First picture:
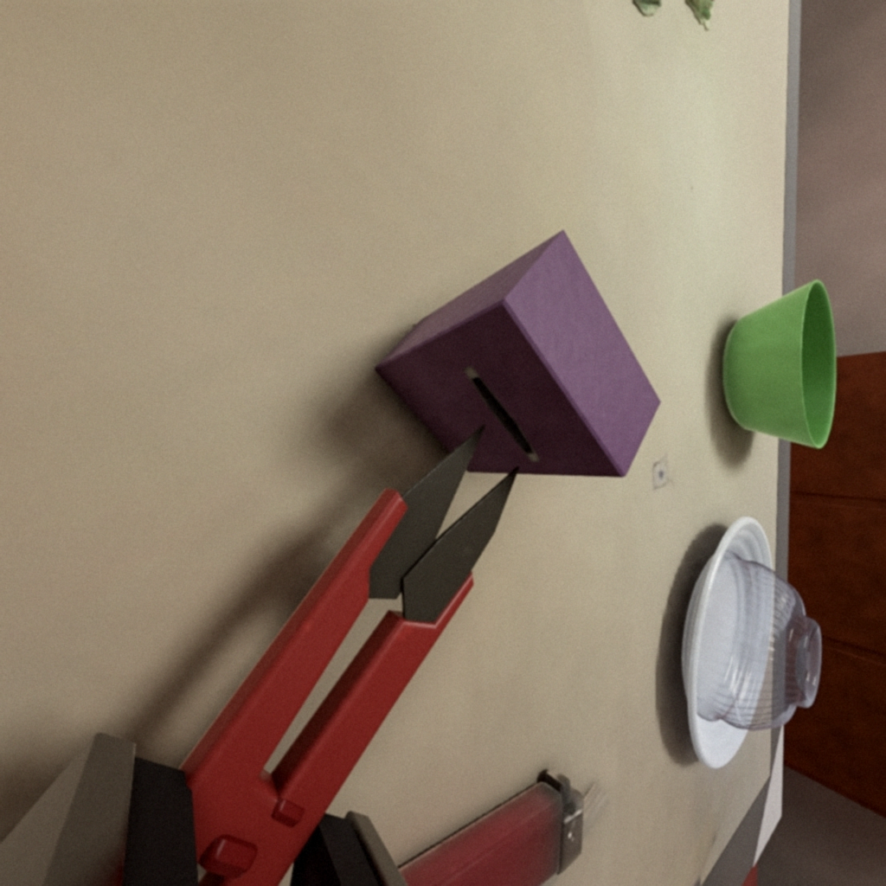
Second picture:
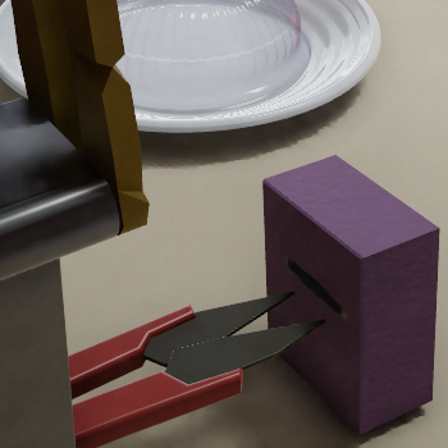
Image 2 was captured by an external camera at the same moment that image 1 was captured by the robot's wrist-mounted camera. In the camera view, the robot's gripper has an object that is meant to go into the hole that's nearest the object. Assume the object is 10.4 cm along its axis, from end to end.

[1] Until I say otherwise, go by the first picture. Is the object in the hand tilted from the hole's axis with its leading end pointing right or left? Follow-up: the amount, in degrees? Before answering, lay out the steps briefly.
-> Leading end at (501, 446)
50 mm back along its center line: (331, 692)
If it were straight, that would be at (334, 694)
The difference has a component of 3.6 px left
At about 6.9 px/mm, that's 3.6 / 6.9 = 0.5 mm
Its rear end leans asin(0.5 / 50) = 1° that way, so its leading end points right
Final answer: 1 degree right
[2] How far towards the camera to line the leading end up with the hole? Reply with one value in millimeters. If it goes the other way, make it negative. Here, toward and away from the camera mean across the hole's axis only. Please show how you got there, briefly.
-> The first picture: leading end at (501, 446), hole at (504, 417)
The second picture: leading end at (310, 306), hole at (313, 285)
Let g be the gap along the axis, d the offset away from the first picture's camera, and s the offset to the right in the first picture
s ≈ 2.8 mm
In the first picture it looks 5.0 mm out along the axis: 0.85 g + 0.53 d - 0.01 s = 5.0
In the second picture it looks 3.8 mm across the axis (down is positive): 0.99 d + 0.15 s = 3.8
Solving: g = 3.8 mm, d = 3.4 mm
Final answer: 3.4
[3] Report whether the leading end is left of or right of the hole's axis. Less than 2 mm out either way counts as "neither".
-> right
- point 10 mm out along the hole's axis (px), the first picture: (478, 455)
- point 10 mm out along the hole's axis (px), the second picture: (274, 300)
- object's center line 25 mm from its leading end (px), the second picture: (206, 347)
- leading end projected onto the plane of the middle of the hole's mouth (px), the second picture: (324, 300)
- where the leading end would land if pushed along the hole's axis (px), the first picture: (510, 433)
